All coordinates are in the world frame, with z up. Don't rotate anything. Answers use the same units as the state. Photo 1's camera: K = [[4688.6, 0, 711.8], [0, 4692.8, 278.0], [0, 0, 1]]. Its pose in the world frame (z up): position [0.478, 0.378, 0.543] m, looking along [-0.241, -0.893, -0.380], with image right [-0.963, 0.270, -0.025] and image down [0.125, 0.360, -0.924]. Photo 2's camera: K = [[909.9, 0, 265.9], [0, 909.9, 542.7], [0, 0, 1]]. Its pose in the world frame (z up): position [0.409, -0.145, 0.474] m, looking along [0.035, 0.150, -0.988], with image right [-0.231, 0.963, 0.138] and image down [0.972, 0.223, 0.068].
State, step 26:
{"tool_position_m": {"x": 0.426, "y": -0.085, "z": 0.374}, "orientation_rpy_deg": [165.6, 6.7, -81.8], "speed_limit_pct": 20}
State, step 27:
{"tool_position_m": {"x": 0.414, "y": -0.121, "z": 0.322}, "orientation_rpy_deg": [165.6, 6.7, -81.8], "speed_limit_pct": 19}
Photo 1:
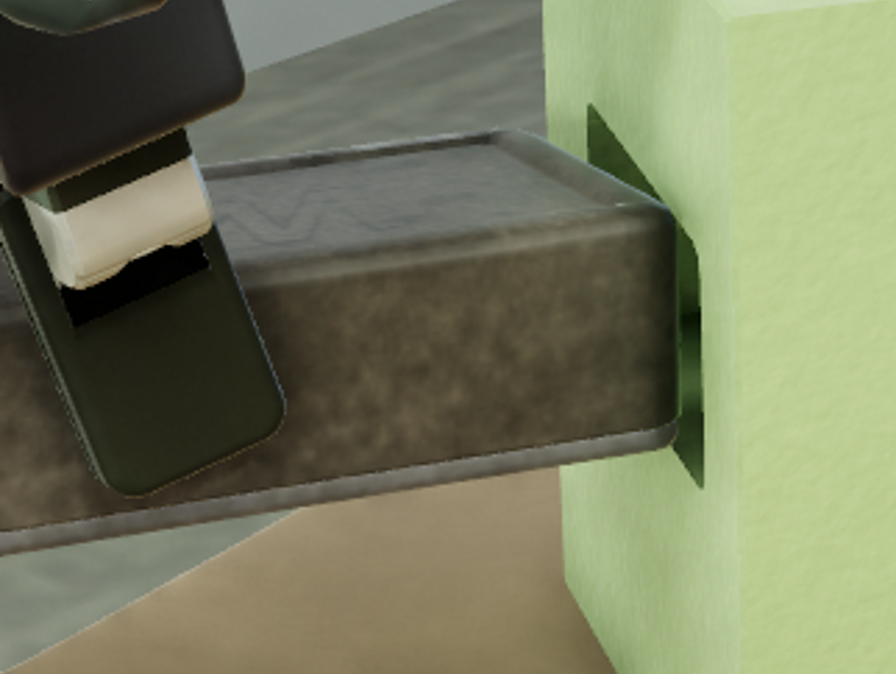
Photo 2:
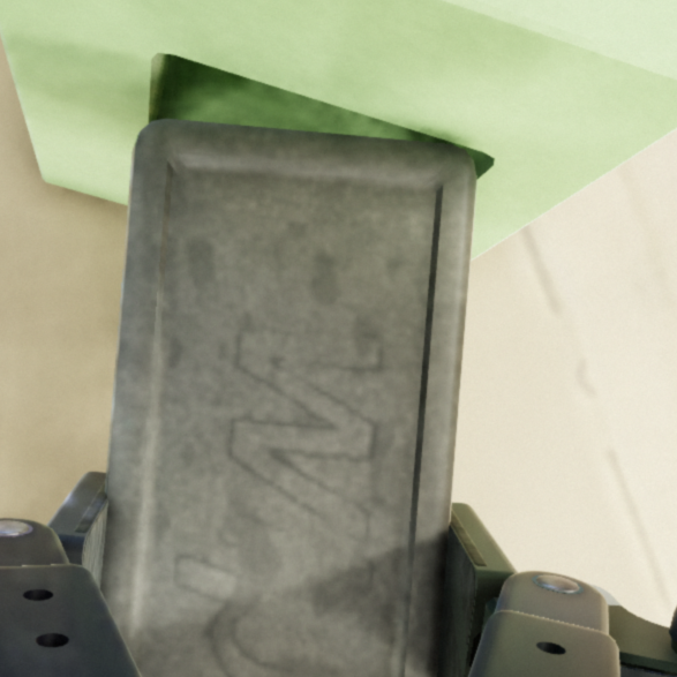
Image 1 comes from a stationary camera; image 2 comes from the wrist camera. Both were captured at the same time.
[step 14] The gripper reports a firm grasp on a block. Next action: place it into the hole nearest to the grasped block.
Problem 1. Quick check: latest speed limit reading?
19%
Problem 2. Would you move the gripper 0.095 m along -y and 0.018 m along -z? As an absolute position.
{"x": 0.414, "y": -0.216, "z": 0.304}
